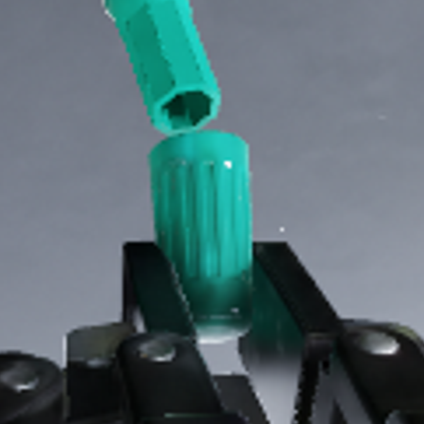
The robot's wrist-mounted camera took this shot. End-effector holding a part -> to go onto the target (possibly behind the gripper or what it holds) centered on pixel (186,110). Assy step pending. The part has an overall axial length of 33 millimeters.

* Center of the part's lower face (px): (197, 152)
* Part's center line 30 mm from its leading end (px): (208, 317)
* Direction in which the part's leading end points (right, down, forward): [-0.02, -0.97, 0.25]
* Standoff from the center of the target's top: 9.0 mm
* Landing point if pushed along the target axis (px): (184, 114)

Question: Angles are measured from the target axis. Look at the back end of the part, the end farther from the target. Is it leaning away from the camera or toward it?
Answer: Away

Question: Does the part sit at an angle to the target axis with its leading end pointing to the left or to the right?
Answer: Right

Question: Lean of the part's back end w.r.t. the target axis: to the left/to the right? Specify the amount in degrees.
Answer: Left, 14.1°
